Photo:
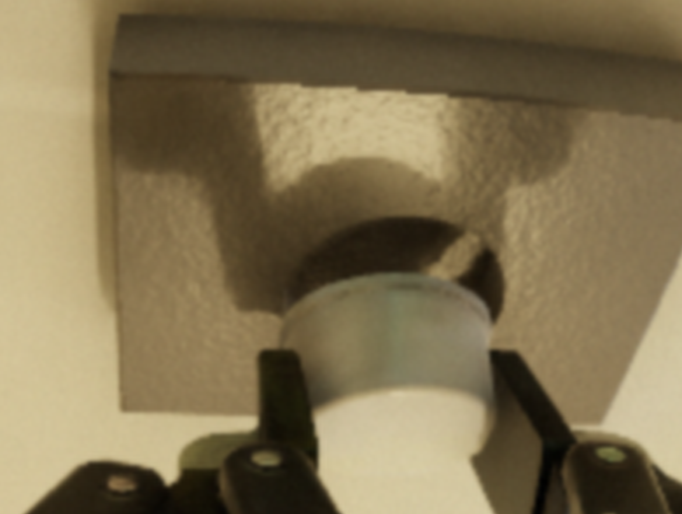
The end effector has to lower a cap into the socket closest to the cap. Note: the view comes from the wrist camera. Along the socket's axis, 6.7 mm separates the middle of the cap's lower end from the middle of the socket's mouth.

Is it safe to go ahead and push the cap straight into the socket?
No. Tilt the cap's tail end 3 deg right and 13 deg toward the camera, pivoting on its leading end. Shift the cap 3 mm right. Then push it straight in.
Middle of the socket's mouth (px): (395, 302)
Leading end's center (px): (384, 333)
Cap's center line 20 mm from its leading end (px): (393, 436)
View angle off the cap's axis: 59 deg
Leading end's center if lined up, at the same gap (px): (400, 329)
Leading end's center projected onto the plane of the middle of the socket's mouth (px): (380, 306)
